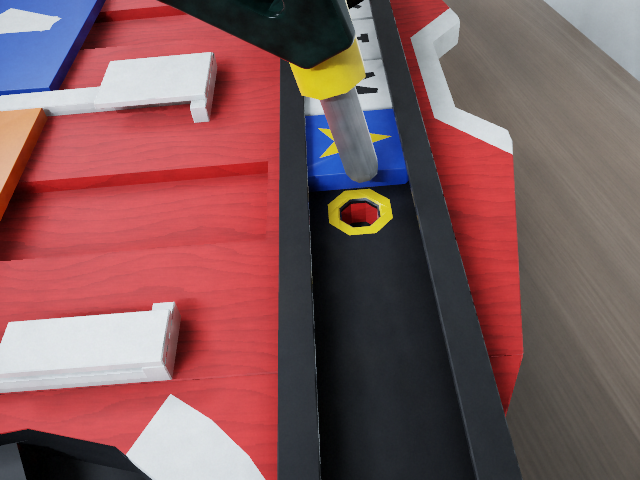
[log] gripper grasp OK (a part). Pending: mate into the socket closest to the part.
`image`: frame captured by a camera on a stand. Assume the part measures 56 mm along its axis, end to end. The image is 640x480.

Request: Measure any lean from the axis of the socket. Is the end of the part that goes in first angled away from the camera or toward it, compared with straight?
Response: toward
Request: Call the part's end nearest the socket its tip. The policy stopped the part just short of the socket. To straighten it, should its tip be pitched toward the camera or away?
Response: Its tip should be pitched away from the camera.
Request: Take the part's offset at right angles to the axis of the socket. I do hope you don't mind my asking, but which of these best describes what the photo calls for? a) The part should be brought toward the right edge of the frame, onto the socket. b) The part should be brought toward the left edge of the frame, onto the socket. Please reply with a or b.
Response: b
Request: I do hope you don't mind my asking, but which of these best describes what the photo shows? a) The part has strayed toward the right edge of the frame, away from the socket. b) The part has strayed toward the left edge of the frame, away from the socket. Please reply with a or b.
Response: a
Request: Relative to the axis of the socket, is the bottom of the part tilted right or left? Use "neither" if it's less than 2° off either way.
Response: right
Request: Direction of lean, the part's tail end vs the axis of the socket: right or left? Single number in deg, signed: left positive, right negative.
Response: 13.5
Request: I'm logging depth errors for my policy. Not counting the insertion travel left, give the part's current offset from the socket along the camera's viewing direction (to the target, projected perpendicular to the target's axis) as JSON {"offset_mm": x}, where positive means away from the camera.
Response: {"offset_mm": 4.3}
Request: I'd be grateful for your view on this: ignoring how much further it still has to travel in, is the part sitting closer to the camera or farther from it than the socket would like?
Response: farther
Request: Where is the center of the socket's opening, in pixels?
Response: (359, 211)
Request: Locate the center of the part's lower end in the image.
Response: (364, 174)
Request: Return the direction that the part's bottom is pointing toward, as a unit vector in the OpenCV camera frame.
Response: [0.30, 0.69, 0.66]
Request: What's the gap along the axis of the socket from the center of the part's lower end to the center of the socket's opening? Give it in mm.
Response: 10.0 mm
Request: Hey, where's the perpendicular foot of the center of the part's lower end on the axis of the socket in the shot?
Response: (358, 185)
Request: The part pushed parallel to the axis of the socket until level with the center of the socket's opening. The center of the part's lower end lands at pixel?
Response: (364, 200)
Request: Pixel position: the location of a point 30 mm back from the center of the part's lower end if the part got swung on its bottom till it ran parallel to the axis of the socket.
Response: (362, 79)
